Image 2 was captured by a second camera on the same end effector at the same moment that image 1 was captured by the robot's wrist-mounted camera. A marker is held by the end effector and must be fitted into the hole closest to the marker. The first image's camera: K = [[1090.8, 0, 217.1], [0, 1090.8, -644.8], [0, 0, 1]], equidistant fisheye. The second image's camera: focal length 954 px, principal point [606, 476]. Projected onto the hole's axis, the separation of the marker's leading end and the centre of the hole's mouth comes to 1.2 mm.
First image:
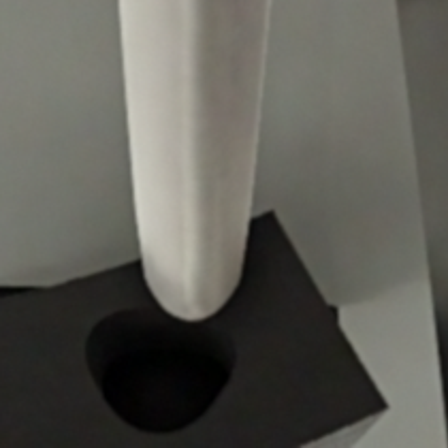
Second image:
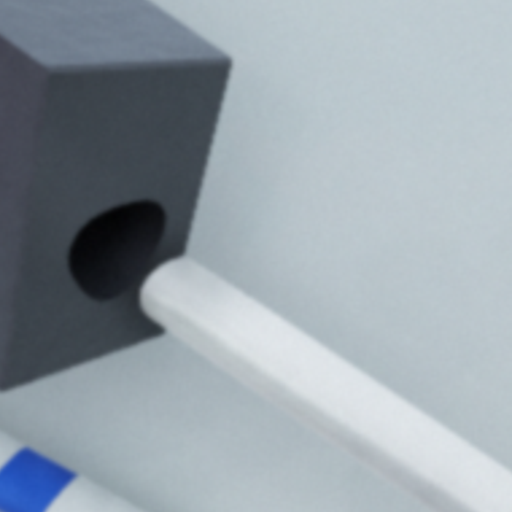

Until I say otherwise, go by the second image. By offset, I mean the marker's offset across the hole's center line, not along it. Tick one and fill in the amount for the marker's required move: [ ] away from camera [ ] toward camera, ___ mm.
Toward camera, 13 mm
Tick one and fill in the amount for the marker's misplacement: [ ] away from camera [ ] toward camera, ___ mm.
Away from camera, 13 mm
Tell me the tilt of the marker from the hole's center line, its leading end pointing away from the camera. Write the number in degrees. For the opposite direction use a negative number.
-8.8
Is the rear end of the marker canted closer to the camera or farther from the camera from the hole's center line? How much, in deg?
farther, 8.8°
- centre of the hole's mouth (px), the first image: [160, 364]
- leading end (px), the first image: [192, 280]
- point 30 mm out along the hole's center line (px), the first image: [151, 312]
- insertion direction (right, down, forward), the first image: [-0.01, 0.90, 0.43]
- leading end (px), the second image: [160, 283]
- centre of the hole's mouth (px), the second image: [118, 249]
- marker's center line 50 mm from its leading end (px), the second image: [401, 447]
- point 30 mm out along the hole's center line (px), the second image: [264, 355]
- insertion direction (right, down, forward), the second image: [-0.81, -0.58, 0.09]
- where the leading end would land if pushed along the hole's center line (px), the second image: [154, 279]
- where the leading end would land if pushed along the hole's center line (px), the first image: [192, 282]
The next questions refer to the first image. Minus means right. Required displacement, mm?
4 mm
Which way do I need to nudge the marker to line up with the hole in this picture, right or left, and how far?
Left, 4 mm
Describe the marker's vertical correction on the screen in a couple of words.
Move it down
